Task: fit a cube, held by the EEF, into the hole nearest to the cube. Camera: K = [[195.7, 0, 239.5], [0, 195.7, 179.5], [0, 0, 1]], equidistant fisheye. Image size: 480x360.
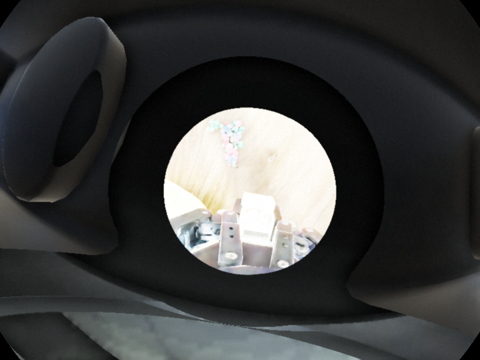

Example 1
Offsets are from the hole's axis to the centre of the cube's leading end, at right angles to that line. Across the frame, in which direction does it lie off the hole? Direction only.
left
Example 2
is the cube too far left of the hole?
yes
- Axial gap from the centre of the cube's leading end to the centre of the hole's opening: 7.8 mm
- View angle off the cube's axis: 70.3 degrees
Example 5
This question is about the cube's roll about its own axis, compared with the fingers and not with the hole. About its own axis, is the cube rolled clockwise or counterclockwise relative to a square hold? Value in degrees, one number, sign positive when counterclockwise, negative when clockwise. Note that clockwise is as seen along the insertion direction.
-0.6
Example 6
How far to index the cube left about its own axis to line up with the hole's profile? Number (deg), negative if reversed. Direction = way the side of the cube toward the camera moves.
4.8
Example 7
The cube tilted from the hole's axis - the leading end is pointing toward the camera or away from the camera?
Toward
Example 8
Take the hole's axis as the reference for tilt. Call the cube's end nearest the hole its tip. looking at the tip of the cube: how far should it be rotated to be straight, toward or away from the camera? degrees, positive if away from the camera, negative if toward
+3.9°
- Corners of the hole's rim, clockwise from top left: [244, 222], [273, 226], [272, 239], [238, 235]
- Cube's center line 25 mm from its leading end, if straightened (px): [255, 202]
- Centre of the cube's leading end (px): [253, 226]
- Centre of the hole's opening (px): [257, 230]
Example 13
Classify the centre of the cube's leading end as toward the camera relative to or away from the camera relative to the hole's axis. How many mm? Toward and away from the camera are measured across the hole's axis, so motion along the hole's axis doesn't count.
Can't tell exactly from this view: probably between 9.0 mm toward and 2.0 mm away. A closer look or another angle would help.
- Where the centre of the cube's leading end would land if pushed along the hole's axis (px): [252, 233]
